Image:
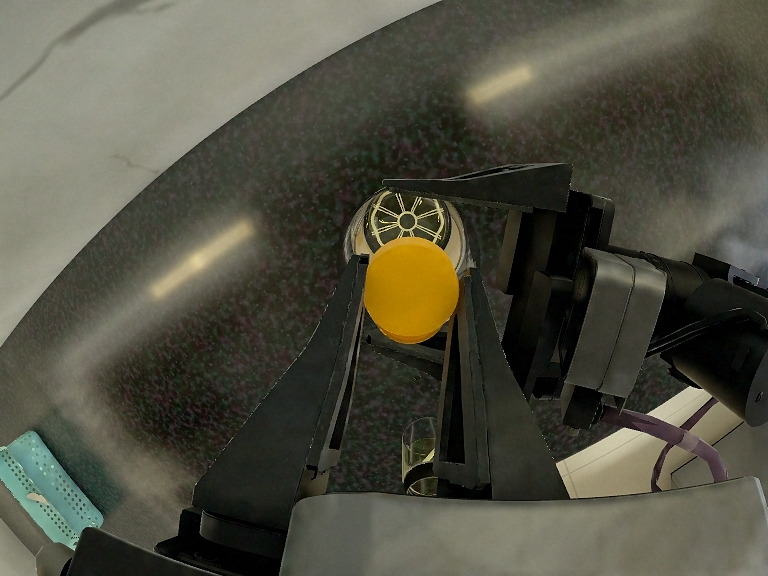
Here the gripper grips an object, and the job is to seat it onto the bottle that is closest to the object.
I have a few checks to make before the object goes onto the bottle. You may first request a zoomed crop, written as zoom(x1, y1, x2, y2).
zoom(350, 160, 560, 370)
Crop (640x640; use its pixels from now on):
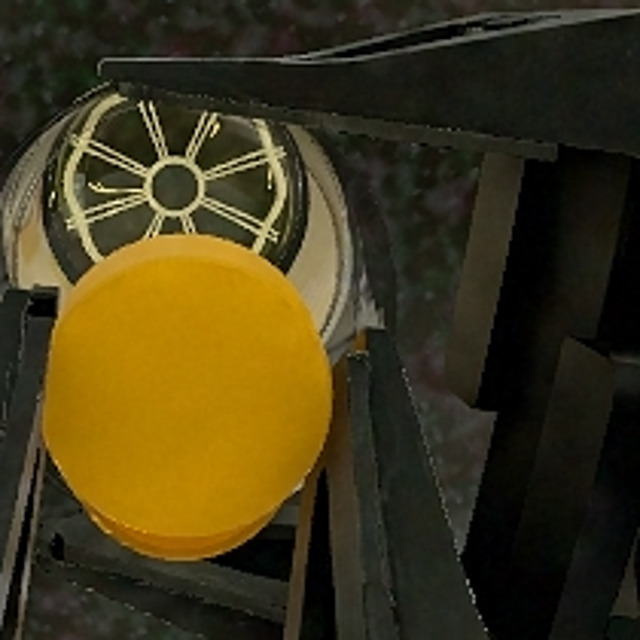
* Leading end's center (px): [183, 369]
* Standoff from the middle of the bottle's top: 2.1 mm

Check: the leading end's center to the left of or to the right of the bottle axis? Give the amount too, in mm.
Right, 0.6 mm

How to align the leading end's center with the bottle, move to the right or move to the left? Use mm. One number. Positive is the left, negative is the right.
0.6

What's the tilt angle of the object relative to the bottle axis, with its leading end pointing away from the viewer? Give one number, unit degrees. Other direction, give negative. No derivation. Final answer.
-0.5

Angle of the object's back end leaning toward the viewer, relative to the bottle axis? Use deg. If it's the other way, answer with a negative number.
-0.5
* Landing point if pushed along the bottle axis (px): [183, 364]

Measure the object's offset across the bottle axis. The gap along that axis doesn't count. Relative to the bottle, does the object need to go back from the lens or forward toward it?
Back from the lens, 10.7 mm.

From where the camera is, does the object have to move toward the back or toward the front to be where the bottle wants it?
back
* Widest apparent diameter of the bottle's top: 227 px
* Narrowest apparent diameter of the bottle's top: 214 px
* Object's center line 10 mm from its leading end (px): [184, 396]
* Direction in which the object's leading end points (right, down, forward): [0.05, -0.28, 0.96]
